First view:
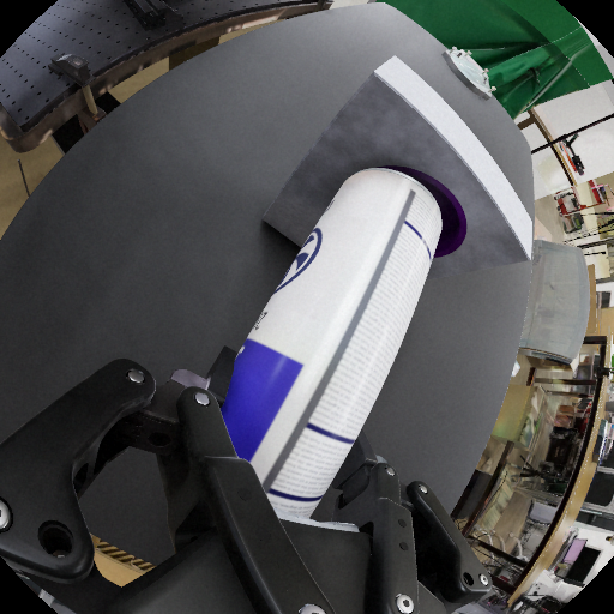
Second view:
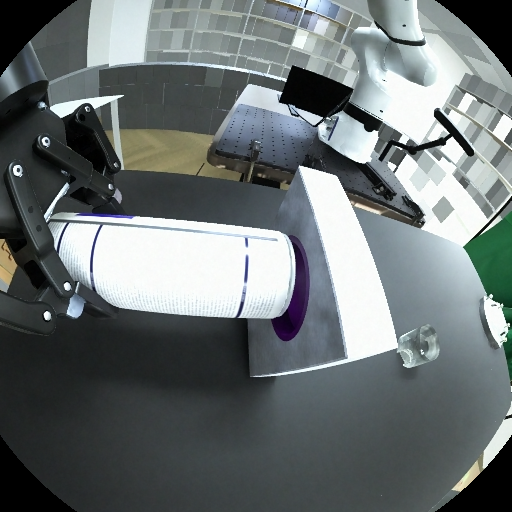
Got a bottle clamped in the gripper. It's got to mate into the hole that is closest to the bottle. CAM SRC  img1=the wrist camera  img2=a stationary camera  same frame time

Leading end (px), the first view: [391, 209]
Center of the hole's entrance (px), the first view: [406, 217]
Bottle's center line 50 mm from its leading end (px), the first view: [356, 281]
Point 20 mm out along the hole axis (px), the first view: [395, 242]
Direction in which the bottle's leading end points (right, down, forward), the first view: [0.47, -0.84, 0.28]
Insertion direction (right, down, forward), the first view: [0.48, -0.83, 0.27]
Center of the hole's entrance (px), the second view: [284, 288]
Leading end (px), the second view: [278, 275]
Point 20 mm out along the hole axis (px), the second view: [255, 286]
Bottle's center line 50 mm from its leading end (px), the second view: [205, 269]
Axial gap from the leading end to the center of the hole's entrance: 3.3 mm
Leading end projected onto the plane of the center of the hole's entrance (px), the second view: [282, 275]
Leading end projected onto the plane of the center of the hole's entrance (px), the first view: [392, 206]
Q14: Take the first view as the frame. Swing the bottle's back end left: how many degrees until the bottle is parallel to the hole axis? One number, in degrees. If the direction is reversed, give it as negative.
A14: 1
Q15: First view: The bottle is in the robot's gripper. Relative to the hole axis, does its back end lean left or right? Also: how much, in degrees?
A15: Right, 1°
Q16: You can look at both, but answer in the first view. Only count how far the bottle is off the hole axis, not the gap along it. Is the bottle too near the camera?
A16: Yes
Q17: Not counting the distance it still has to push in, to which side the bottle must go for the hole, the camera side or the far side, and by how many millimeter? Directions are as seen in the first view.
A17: To the far side, 3.8 mm.
